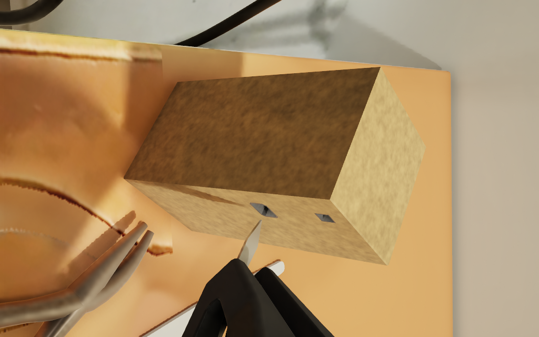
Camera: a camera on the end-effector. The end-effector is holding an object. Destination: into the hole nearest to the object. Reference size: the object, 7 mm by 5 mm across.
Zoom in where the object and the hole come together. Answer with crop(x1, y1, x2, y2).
crop(220, 190, 320, 290)
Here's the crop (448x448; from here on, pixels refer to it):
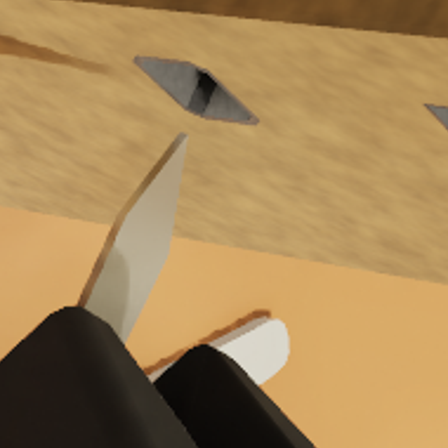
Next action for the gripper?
It's lined up and straight, so guide it straight in.
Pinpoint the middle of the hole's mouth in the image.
[196, 90]
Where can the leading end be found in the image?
[184, 133]
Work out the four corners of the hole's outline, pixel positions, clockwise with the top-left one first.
[134, 59], [200, 66], [258, 122], [193, 113]
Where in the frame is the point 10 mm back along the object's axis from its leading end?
[128, 257]
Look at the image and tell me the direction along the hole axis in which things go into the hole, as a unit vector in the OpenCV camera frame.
[0.37, -0.84, 0.39]
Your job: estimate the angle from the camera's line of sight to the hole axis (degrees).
71 degrees
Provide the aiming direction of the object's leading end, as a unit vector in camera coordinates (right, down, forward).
[0.38, -0.83, 0.41]
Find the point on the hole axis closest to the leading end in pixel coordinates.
[179, 129]
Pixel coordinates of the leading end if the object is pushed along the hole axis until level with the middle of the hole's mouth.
[201, 94]
